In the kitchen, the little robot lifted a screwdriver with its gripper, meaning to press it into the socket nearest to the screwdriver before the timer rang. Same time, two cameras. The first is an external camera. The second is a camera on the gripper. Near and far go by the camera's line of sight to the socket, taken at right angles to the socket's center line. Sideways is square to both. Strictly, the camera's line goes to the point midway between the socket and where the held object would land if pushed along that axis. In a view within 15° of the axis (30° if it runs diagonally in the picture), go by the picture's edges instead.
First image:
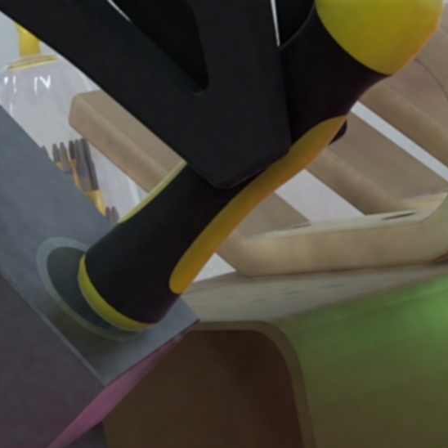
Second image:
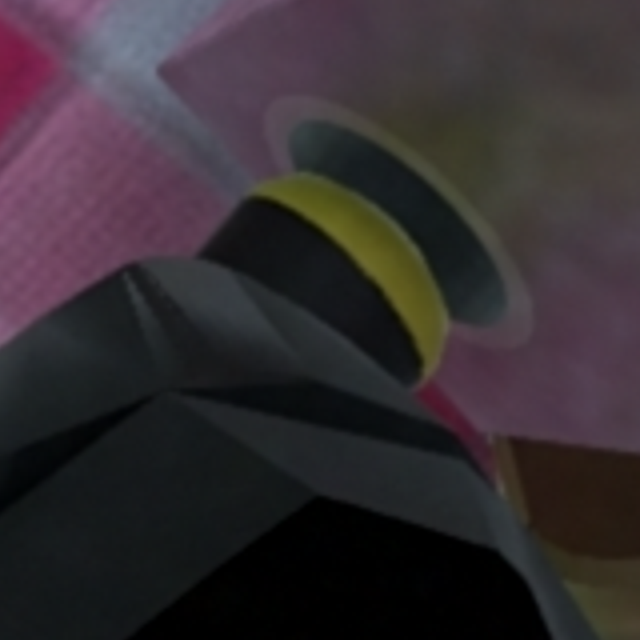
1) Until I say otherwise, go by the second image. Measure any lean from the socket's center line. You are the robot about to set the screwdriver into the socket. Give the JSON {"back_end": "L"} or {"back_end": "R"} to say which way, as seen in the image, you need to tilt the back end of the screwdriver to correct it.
{"back_end": "R"}
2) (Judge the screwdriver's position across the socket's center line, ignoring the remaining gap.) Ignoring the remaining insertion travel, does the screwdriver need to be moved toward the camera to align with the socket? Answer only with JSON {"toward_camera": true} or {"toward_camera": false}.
{"toward_camera": true}
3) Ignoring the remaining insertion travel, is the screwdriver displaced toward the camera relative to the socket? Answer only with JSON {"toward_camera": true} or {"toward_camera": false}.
{"toward_camera": false}
